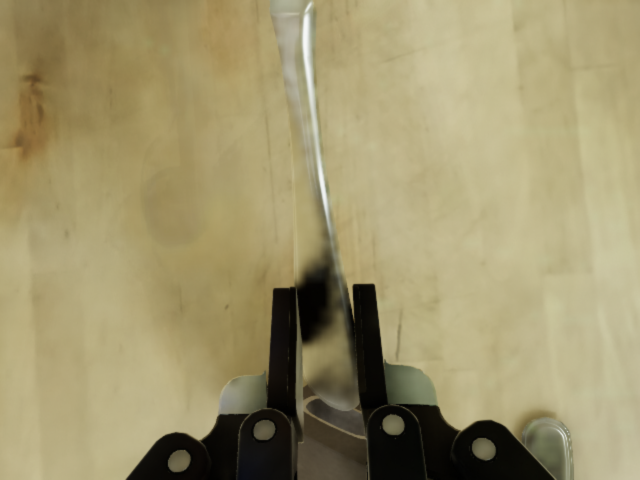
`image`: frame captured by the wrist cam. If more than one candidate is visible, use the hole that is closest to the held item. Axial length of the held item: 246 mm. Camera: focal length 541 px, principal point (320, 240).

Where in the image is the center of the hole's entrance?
(341, 416)
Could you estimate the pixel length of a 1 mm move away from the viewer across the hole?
1.9
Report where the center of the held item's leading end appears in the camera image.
(332, 402)
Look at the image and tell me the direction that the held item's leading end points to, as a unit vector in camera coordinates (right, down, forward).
[0.09, 0.85, 0.52]
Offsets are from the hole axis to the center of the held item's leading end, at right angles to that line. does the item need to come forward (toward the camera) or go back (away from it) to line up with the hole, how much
forward, 1.8 mm
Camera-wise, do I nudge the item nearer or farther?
nearer
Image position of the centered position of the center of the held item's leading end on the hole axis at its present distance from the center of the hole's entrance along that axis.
(340, 404)
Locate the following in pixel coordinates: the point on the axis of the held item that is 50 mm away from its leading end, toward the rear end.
(318, 273)
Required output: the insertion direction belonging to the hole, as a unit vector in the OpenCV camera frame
[0.10, 0.95, 0.30]
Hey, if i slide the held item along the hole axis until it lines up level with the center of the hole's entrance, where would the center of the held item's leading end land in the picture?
(334, 413)
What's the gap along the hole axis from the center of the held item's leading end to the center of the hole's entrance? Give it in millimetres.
4.3 mm
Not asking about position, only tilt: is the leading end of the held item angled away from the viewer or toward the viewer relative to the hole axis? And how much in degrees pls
Away, 14°
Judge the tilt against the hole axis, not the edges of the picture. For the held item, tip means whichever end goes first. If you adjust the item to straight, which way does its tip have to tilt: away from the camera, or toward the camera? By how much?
Toward the camera, 14 degrees
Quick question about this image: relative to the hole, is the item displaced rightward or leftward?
It's displaced leftward.
